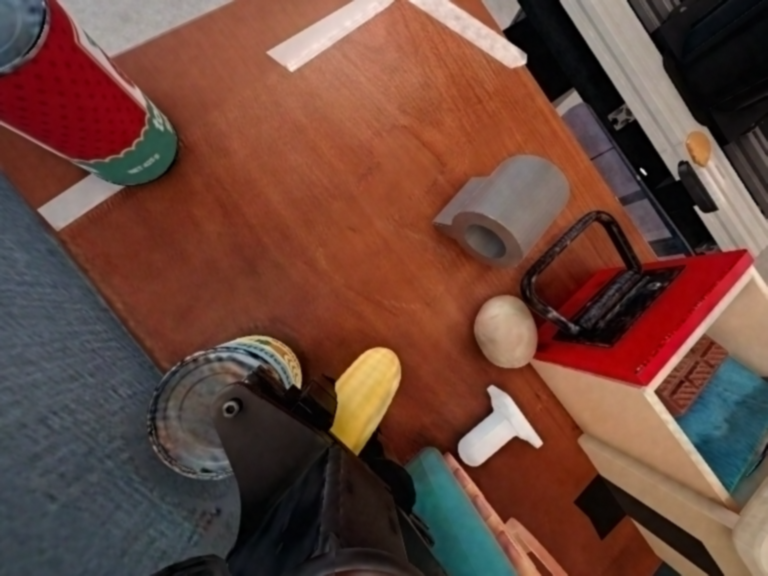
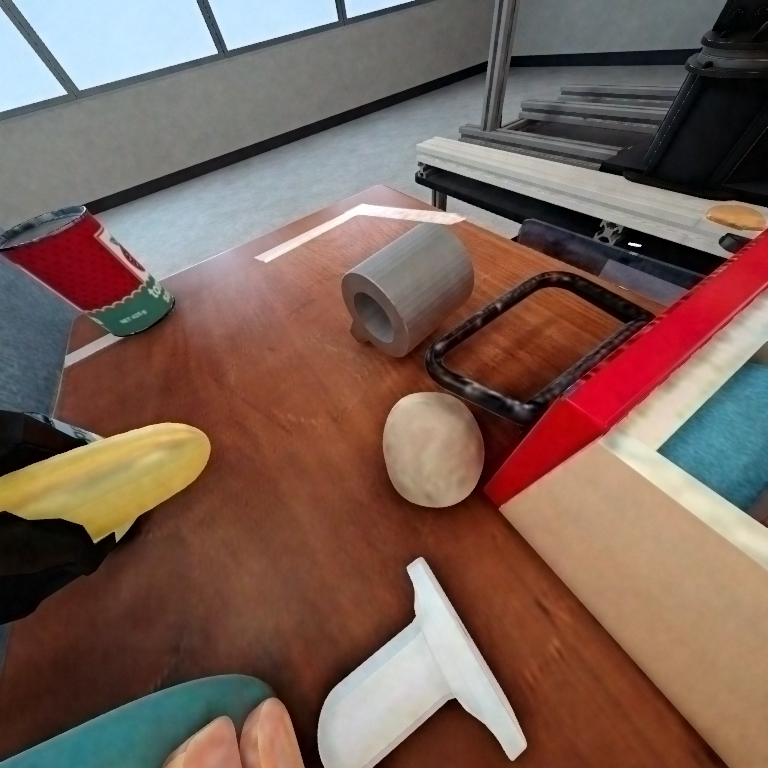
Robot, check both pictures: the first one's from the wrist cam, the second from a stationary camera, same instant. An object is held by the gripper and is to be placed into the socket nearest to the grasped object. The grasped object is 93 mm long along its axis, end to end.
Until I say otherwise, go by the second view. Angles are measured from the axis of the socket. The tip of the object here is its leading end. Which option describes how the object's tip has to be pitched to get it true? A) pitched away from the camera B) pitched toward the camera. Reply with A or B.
B

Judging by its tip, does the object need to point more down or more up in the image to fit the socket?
up

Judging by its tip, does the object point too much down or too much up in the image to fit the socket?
down

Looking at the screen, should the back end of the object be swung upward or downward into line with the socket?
downward

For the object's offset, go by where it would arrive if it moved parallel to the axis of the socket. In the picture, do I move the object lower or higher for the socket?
Move it lower in the picture.

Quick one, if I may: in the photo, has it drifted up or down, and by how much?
Up, 3 mm

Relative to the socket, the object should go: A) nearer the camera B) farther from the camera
B

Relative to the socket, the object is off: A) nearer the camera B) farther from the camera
A
